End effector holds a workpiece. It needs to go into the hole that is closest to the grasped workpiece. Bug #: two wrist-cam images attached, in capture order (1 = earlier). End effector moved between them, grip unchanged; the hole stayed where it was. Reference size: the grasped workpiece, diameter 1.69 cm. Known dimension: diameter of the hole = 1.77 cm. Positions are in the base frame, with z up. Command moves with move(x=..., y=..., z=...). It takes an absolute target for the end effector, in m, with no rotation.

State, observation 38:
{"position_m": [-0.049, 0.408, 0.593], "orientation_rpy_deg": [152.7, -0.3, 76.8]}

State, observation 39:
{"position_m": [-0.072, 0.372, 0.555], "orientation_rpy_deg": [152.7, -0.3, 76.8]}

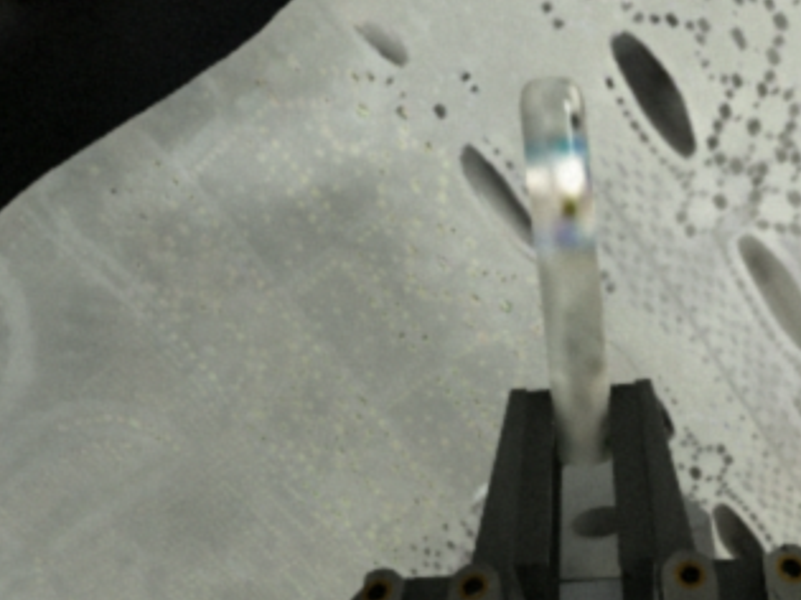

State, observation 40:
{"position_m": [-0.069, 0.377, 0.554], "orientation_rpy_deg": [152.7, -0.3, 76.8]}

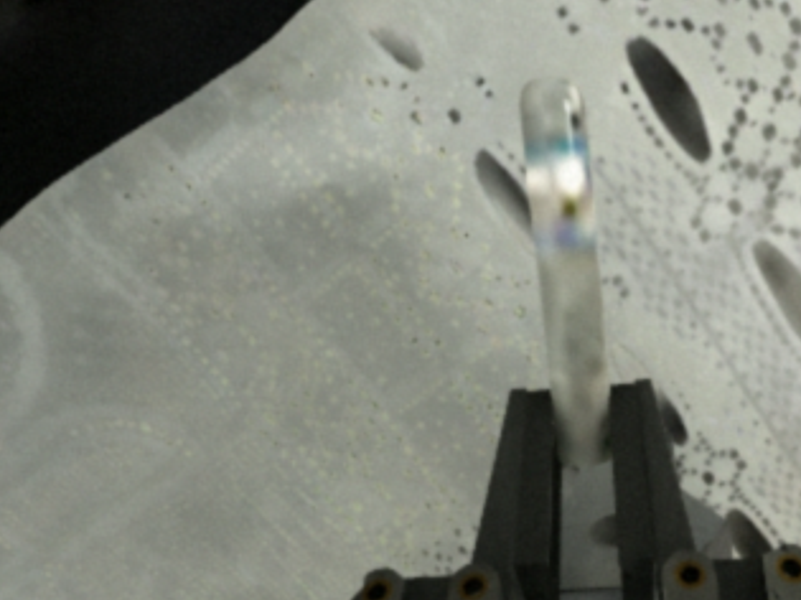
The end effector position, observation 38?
[-0.049, 0.408, 0.593]
